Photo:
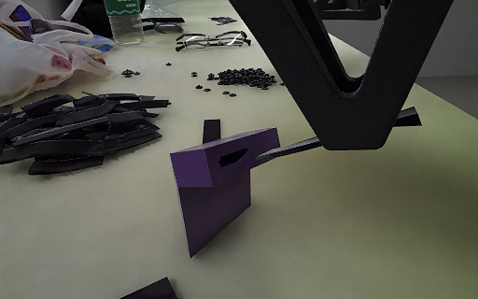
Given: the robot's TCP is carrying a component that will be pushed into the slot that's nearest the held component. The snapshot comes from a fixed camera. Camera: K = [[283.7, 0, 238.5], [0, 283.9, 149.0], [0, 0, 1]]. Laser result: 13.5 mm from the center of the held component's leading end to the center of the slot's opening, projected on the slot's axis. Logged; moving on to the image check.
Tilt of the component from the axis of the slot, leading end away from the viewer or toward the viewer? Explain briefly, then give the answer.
Leading end at x=263, y=155
30 mm back along its center line: x=349, y=132
If it were straight, that would be at x=348, y=148
The difference has a component of 3.5 px away from the viewer
At about 1.3 px/mm, that's 3.5 / 1.3 = 2.7 mm
Its tail end leans asin(2.7 / 30) = 5° that way, so its leading end points toward the viewer
Answer: toward
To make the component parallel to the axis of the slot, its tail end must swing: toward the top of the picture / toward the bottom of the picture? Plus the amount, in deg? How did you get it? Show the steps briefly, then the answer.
Leading end at x=263, y=155
30 mm back along its center line: x=349, y=132
If it were straight, that would be at x=348, y=148
The difference has a component of 15.9 px toward the top of the picture
At about 3.51 px/mm, that's 15.9 / 3.51 = 4.5 mm
Its tail end leans asin(4.5 / 30) = 9° that way, so its leading end points toward the bottom of the picture
Answer: down, 9°
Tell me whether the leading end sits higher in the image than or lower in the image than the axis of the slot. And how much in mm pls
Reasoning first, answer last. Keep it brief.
Leading end at x=263, y=155, slot at x=235, y=157
Gap along the axis ≈ 13.5 mm
Pushed straight in, it lands at x=234, y=158
Its miss has a component of 1.3 px toward the bottom of the picture
Scale that way ≈ 2.62 px/mm
Offset = 1.3 / 2.62 = 0.5 mm
Answer: lower, 0.5 mm
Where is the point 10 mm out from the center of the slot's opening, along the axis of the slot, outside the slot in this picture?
x=255, y=155
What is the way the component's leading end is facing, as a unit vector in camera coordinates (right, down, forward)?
[-0.78, 0.24, 0.58]
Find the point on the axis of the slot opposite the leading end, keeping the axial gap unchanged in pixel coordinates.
x=263, y=154
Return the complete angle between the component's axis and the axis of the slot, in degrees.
10°
